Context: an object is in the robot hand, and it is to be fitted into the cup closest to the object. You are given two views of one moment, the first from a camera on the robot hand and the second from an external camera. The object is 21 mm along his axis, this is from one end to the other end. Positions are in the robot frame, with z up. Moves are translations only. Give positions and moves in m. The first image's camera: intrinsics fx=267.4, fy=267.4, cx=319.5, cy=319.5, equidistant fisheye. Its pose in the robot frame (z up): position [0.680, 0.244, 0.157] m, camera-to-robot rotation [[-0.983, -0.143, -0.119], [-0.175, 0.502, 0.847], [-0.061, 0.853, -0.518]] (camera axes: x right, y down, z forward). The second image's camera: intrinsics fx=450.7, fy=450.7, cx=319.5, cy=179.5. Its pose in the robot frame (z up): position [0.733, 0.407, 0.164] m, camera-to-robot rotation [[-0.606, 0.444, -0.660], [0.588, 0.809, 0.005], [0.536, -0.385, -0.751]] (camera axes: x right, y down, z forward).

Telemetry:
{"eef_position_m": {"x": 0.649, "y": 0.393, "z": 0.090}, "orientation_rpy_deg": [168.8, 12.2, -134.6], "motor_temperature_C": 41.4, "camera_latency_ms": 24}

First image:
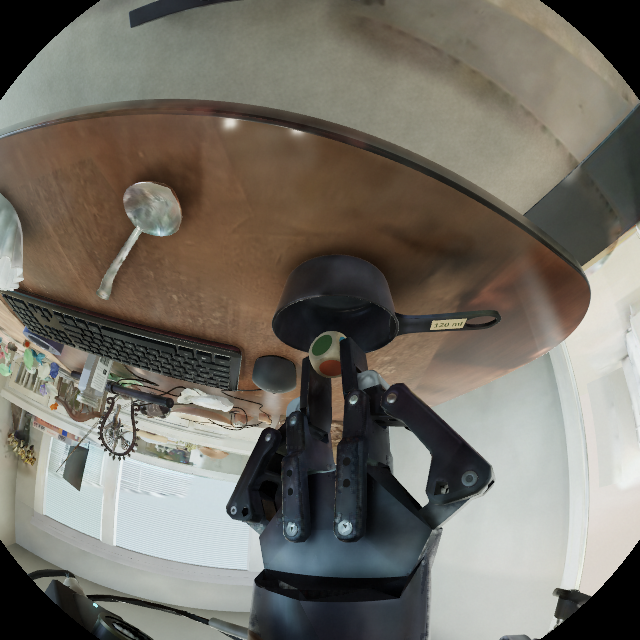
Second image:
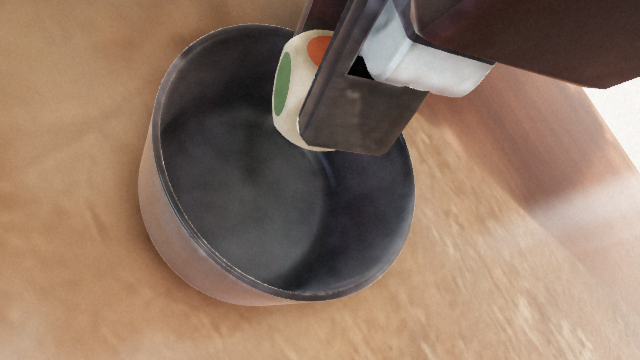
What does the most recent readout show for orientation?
[168.8, 12.2, -134.6]
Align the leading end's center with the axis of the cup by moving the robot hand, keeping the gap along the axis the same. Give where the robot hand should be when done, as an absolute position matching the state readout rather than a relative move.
{"x": 0.647, "y": 0.397, "z": 0.090}
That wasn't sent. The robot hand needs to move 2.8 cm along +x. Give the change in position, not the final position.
{"x": 0.028, "y": 0.000, "z": 0.000}
